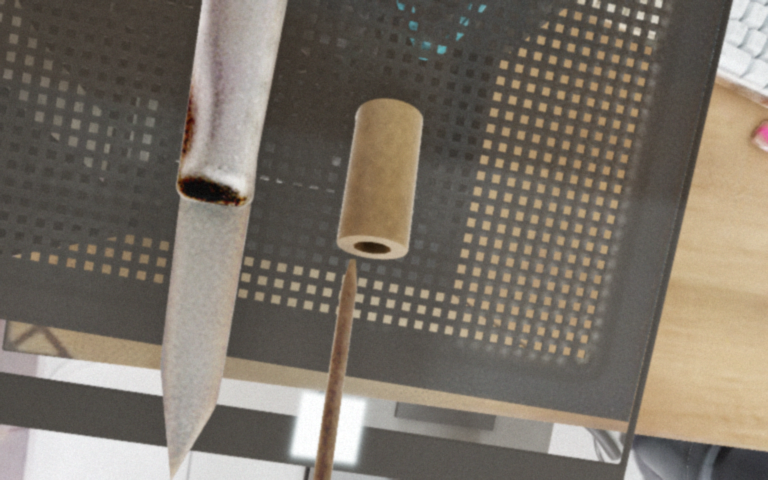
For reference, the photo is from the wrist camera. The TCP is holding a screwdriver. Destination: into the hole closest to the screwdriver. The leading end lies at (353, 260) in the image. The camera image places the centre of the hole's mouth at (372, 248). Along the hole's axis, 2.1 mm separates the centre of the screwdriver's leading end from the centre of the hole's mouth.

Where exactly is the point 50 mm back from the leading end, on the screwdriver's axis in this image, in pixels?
(324, 454)
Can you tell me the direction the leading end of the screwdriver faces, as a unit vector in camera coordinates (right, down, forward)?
[0.11, -0.89, 0.44]
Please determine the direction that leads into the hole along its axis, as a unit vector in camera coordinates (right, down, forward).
[0.12, -0.94, 0.33]
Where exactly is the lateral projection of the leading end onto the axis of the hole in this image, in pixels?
(371, 255)
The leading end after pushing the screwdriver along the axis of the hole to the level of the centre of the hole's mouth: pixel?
(354, 252)
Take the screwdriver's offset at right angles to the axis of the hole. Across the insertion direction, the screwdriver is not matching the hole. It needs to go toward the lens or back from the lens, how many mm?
Toward the lens, 6 mm.
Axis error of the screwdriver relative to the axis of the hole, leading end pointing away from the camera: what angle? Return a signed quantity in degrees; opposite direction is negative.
7
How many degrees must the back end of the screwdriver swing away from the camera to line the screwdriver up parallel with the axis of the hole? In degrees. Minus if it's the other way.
7
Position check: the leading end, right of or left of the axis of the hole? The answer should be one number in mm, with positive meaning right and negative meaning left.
-5
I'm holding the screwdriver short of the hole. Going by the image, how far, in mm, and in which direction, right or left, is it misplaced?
5 mm, left
